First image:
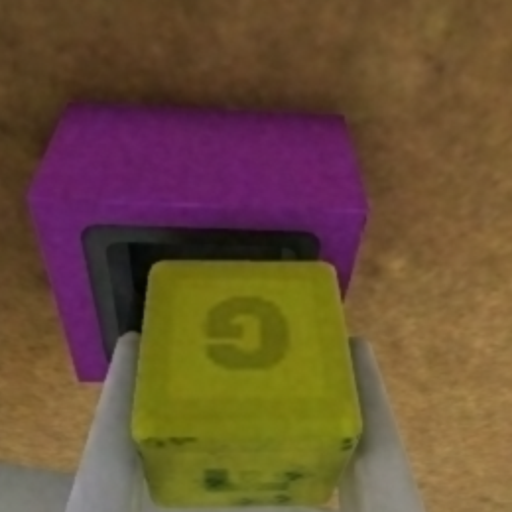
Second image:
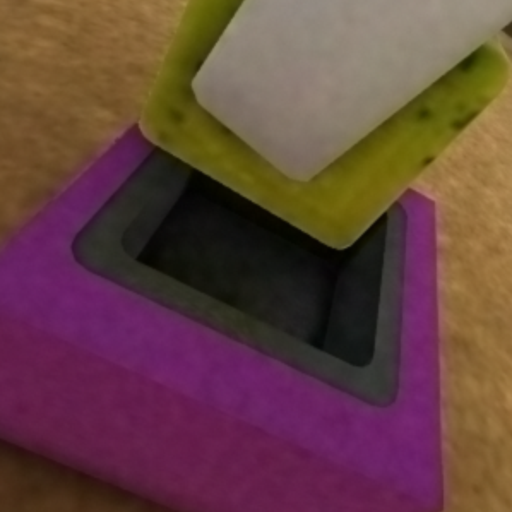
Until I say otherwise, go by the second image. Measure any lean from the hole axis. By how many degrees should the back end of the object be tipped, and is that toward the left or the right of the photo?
5°, toward the left.
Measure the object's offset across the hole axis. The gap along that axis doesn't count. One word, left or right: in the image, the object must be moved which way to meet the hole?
right
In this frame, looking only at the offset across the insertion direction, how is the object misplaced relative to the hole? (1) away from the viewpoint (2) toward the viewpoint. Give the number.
1
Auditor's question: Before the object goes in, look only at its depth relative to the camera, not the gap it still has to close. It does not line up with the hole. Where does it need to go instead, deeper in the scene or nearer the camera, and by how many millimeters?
Nearer the camera, 8.3 mm
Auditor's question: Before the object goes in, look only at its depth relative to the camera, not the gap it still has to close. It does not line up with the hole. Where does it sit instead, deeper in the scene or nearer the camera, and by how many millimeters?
Deeper in the scene, 8.3 mm
